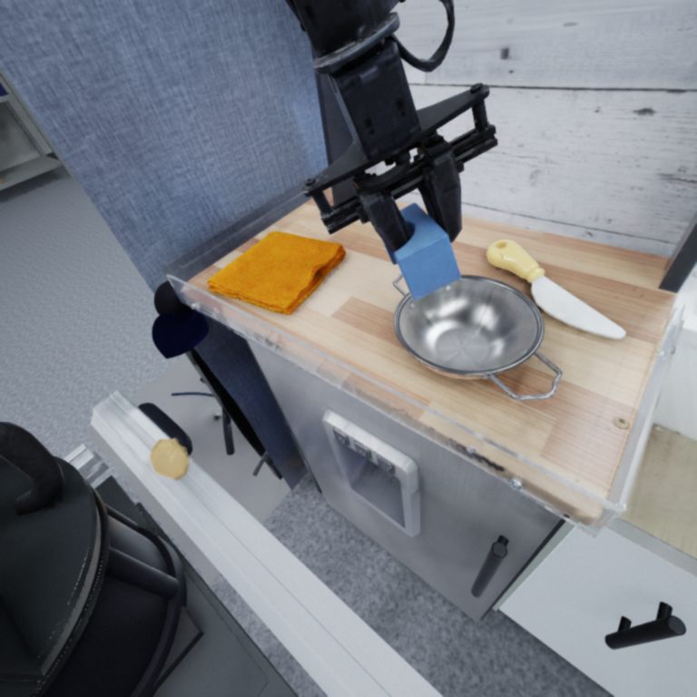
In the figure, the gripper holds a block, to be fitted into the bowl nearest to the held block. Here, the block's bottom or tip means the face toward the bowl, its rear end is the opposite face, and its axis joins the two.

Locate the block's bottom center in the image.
[422, 268]
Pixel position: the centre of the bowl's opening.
[465, 318]
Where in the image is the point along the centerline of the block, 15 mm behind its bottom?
[415, 249]
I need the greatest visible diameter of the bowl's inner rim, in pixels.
140
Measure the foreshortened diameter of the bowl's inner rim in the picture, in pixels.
91
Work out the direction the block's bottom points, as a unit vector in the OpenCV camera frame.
[0.44, 0.68, 0.59]
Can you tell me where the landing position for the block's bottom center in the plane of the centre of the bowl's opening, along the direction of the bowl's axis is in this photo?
[422, 311]
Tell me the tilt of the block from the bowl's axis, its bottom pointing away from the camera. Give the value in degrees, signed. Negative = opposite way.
-1
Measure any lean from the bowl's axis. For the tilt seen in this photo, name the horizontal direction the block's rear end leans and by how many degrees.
Left, 18°
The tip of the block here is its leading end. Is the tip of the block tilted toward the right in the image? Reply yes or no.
yes
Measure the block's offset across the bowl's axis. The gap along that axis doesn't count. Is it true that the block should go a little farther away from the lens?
No
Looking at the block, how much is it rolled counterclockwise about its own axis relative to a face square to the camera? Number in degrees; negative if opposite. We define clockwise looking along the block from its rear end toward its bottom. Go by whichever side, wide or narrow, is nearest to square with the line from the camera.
6
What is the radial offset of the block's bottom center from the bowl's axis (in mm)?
29.8
